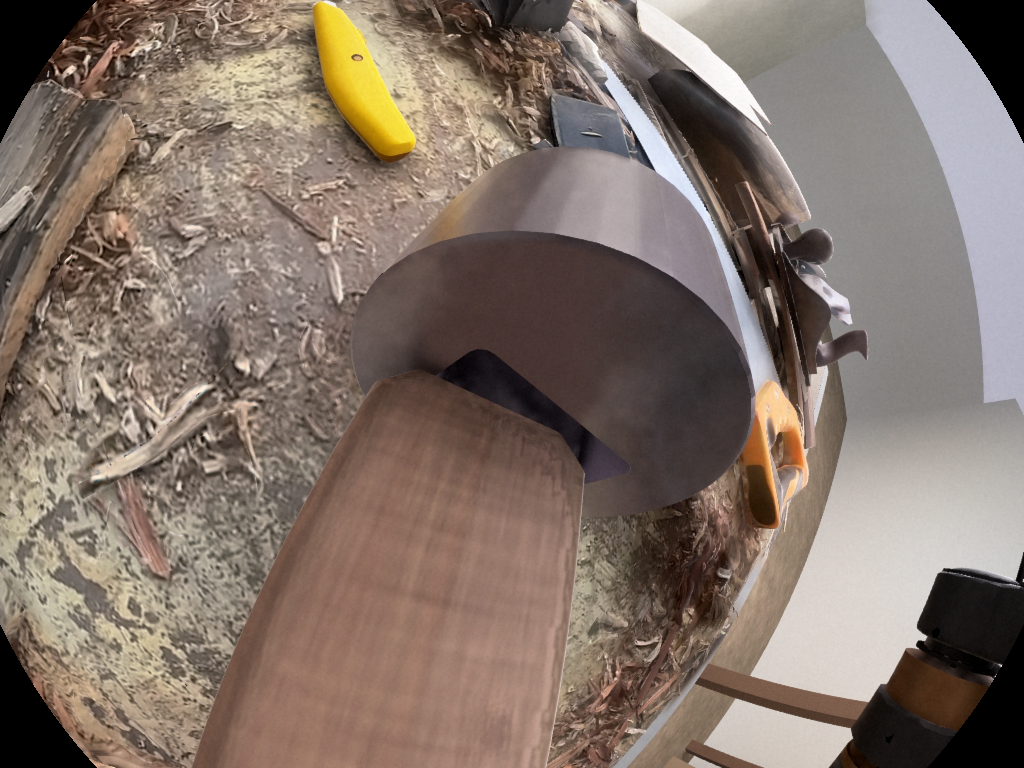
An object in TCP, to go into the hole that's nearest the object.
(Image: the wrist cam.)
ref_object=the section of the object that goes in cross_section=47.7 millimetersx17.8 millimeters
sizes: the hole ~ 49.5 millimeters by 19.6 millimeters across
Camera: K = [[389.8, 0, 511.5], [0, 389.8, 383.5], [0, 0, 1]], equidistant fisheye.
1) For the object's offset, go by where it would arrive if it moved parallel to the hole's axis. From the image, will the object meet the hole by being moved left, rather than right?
No
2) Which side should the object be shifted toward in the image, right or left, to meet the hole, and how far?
Right, 13.0 mm
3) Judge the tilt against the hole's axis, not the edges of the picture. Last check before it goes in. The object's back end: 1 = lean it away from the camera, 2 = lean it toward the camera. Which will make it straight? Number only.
1
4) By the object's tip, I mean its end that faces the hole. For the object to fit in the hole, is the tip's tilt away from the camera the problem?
Yes
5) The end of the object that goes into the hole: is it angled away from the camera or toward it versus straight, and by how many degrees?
Away from the camera, 8.2°
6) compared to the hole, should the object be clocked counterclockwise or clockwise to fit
clockwise
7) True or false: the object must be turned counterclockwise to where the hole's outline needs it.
False
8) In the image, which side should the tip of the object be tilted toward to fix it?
Right
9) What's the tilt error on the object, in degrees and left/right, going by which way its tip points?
3.4° left
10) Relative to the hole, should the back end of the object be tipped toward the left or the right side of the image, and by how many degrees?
Toward the left side, 3.4 degrees
